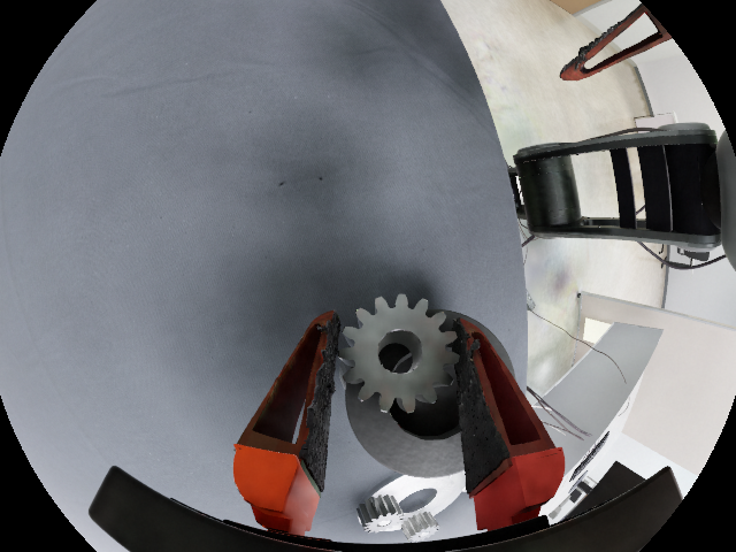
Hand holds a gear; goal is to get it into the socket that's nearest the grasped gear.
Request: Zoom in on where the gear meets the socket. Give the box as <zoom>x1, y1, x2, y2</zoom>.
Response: <zoom>240, 240, 510, 510</zoom>
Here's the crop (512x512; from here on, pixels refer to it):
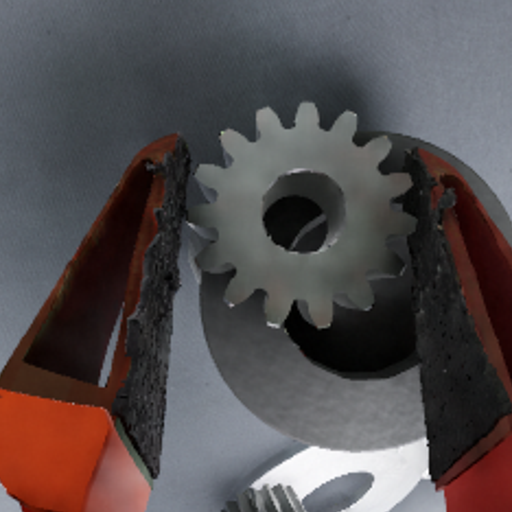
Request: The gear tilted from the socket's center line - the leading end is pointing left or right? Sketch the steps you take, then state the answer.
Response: Leading end at (294, 228)
20 mm back along its center line: (301, 215)
If it were straight, that would be at (296, 210)
The difference has a component of 5.4 px right
At about 5.34 px/mm, that's 5.4 / 5.34 = 1.0 mm
Its rear end leans asin(1.0 / 20) = 3° that way, so its leading end points left
So: Left
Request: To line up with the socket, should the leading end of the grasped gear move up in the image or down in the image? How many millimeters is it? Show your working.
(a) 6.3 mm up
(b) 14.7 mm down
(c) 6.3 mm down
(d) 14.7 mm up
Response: Leading end at (294, 228), socket at (371, 289)
Gap along the axis ≈ 4.2 mm
Pushed straight in, it lands at (294, 230)
Its miss has a component of 62.3 px up in the image
Scale that way ≈ 4.24 px/mm
Offset = 62.3 / 4.24 = 14.7 mm
So: b
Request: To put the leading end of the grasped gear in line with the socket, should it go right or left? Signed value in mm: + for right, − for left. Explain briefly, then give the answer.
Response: Leading end at (294, 228), socket at (371, 289)
Gap along the axis ≈ 4.2 mm
Pushed straight in, it lands at (294, 230)
Its miss has a component of 75.0 px left
Scale that way ≈ 4.33 px/mm
Offset = 75.0 / 4.33 = 17.3 mm
So: 17.3
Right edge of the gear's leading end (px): (386, 223)
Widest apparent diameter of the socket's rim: 185 px
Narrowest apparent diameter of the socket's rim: 178 px
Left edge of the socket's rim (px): (276, 293)
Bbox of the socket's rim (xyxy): [276, 199, 459, 379]
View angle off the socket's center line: 10°
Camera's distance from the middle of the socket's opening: 12.0 cm
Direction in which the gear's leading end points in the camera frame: [0.03, 0.42, 0.91]
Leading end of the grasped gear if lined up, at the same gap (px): (374, 288)
